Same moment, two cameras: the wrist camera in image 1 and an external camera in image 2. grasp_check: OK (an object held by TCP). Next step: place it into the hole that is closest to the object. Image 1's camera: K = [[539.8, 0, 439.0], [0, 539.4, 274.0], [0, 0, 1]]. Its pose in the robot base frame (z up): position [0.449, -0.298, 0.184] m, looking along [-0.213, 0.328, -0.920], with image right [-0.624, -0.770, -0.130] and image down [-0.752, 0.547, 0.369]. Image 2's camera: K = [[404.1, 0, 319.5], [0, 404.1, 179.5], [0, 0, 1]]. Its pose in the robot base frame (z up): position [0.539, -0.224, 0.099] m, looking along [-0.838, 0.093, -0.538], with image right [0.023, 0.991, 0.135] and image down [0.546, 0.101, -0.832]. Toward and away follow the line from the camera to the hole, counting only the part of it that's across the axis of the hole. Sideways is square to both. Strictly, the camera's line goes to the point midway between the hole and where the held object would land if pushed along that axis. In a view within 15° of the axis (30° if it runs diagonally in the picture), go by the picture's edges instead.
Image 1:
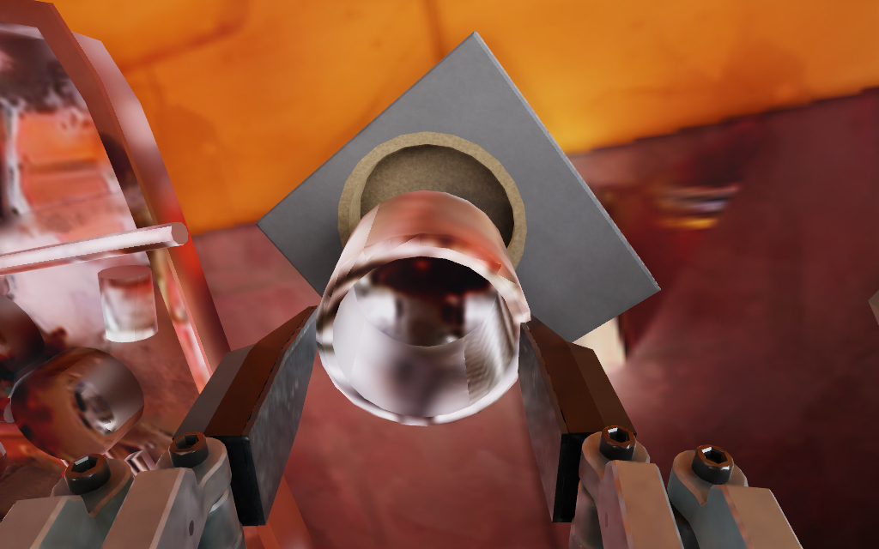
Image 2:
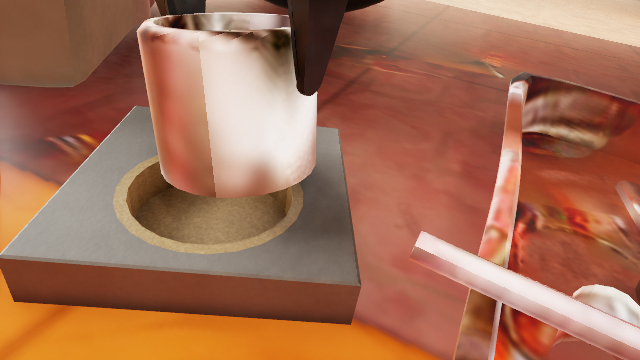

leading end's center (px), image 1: (426, 271)
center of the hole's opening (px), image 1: (430, 229)
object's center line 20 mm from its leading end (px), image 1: (425, 297)
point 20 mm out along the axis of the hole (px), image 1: (420, 249)
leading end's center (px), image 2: (240, 160)
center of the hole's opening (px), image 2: (213, 190)
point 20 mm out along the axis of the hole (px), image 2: (213, 138)
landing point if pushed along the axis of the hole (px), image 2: (240, 177)
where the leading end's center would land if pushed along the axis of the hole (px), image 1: (429, 263)
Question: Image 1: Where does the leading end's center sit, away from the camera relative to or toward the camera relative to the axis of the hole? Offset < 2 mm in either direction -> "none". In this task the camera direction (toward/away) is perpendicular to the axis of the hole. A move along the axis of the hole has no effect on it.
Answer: away
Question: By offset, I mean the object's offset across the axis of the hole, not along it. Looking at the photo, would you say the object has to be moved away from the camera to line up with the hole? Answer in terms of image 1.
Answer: No
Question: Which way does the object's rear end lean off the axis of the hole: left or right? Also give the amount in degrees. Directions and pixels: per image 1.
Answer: right, 7.9 degrees
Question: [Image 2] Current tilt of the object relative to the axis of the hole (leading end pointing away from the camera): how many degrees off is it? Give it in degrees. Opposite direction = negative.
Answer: -6.5
